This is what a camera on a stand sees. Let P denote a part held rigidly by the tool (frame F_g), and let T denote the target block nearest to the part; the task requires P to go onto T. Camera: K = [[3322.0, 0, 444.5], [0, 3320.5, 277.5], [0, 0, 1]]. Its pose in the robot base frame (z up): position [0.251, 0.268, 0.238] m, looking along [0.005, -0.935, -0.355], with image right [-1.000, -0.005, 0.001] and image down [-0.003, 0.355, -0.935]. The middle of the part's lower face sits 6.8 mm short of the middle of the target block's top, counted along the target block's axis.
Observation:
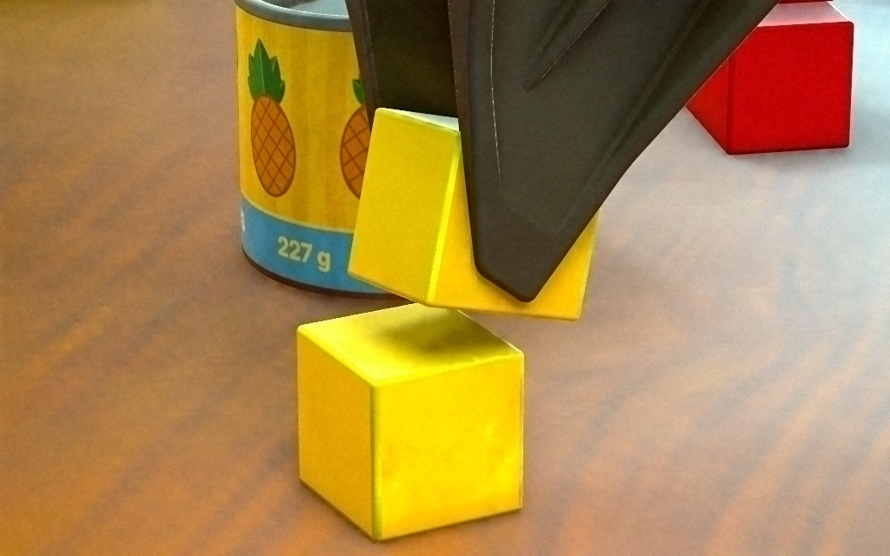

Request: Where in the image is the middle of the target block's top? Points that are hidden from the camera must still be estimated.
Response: (409, 338)

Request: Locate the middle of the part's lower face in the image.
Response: (461, 299)

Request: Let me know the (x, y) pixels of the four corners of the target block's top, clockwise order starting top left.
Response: (293, 324), (442, 295), (527, 351), (373, 383)

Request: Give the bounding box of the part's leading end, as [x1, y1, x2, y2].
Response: [342, 274, 583, 323]

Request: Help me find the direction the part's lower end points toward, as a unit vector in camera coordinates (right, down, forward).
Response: [-0.17, 0.98, 0.11]

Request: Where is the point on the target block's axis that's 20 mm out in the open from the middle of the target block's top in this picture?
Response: (408, 227)

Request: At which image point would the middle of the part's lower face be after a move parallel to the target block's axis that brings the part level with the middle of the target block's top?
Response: (461, 336)

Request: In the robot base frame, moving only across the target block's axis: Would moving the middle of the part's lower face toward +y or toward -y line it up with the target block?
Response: +y

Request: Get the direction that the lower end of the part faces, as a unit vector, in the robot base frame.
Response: [0.17, 0.24, -0.95]

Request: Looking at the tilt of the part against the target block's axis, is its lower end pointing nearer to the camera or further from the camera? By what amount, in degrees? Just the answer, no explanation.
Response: nearer, 14.2°

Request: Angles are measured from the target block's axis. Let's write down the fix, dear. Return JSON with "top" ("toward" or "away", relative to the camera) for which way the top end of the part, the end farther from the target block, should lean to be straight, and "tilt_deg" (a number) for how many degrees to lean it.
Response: {"top": "toward", "tilt_deg": 14.2}

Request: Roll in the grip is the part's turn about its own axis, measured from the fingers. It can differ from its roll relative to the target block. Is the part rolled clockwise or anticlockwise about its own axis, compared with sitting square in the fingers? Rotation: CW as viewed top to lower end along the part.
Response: anticlockwise

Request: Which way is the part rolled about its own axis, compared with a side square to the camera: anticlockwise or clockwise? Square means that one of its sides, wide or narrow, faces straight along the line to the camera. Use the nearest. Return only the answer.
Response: anticlockwise

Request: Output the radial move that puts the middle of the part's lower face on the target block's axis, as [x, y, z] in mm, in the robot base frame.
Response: [8.9, 0.9, 0.0]

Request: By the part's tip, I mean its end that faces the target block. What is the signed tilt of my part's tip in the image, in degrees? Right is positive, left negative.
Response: -10.0°

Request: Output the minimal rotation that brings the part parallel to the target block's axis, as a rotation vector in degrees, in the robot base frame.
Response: [-14, 10, 0]
